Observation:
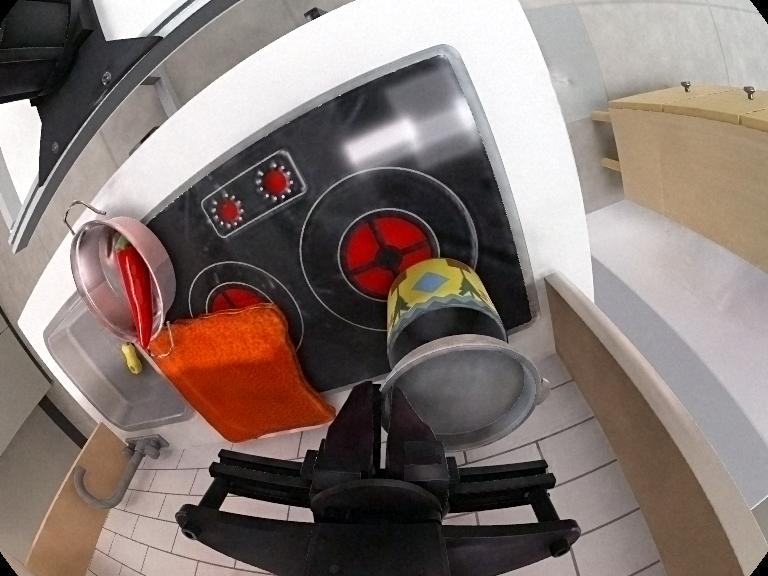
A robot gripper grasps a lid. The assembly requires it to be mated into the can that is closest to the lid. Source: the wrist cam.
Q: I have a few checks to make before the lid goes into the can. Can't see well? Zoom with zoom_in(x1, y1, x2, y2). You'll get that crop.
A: zoom_in(310, 160, 610, 460)
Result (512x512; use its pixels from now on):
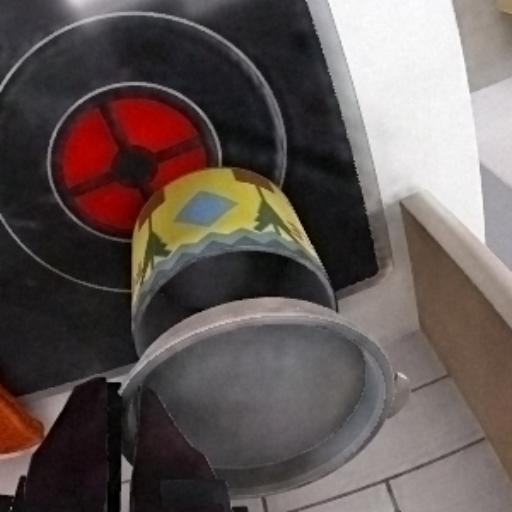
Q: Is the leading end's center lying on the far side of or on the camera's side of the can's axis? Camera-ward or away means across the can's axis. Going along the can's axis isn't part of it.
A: Camera's side
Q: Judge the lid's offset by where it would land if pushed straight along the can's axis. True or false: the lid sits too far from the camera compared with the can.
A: False
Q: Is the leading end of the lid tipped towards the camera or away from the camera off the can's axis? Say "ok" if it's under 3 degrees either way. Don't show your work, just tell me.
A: ok
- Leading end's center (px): (251, 393)
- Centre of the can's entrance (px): (237, 334)
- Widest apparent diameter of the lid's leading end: 243 px
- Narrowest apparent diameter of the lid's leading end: 163 px
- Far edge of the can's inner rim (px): (251, 396)
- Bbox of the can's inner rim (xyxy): [139, 251, 331, 399]
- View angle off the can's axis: 43 degrees
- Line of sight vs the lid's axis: 48 degrees
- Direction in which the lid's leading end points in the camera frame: [0.03, -0.49, 0.87]
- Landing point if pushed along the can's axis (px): (231, 303)
